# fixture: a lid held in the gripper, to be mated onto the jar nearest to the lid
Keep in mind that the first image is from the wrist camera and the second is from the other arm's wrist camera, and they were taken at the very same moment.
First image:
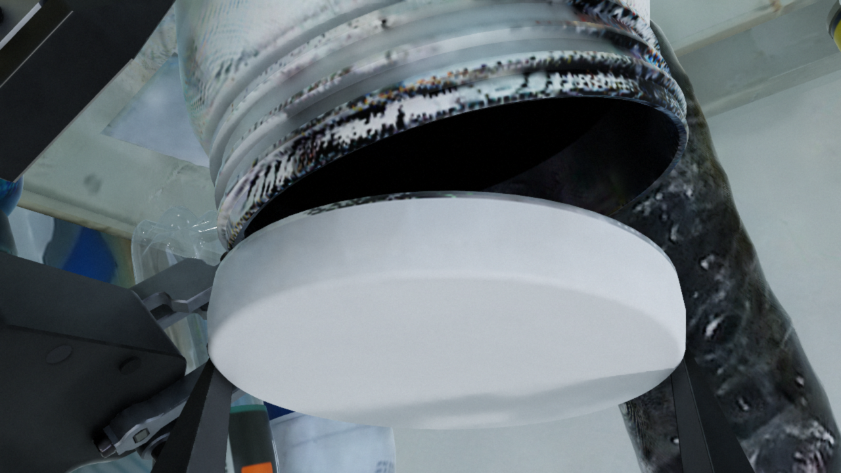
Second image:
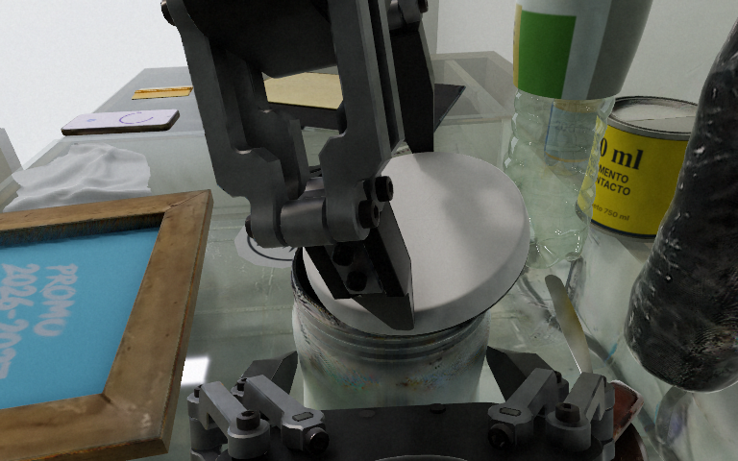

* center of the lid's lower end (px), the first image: [443, 312]
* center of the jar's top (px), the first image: [461, 220]
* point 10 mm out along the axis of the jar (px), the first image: [475, 270]
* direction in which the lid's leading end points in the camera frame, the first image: [0.01, -0.87, 0.49]
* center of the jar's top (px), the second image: [390, 256]
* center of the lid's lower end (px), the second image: [414, 241]
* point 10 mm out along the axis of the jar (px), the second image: [390, 237]
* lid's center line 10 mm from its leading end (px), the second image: [409, 224]
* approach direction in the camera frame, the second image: [0.03, 0.84, 0.54]
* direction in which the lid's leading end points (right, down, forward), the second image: [0.26, 0.69, 0.67]
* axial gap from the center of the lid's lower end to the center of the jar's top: 13.8 mm
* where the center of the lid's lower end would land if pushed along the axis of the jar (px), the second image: [413, 269]
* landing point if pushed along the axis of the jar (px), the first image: [426, 247]
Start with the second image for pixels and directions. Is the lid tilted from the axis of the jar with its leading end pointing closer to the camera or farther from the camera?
farther
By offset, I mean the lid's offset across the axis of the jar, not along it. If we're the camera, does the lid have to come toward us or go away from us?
away from us
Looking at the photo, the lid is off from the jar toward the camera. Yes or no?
Yes
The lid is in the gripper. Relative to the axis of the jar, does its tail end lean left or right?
left
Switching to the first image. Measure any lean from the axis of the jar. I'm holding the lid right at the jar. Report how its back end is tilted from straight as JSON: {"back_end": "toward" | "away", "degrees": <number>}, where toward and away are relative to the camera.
{"back_end": "toward", "degrees": 12}
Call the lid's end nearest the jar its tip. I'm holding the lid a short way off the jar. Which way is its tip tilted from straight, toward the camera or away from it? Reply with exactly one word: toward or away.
away
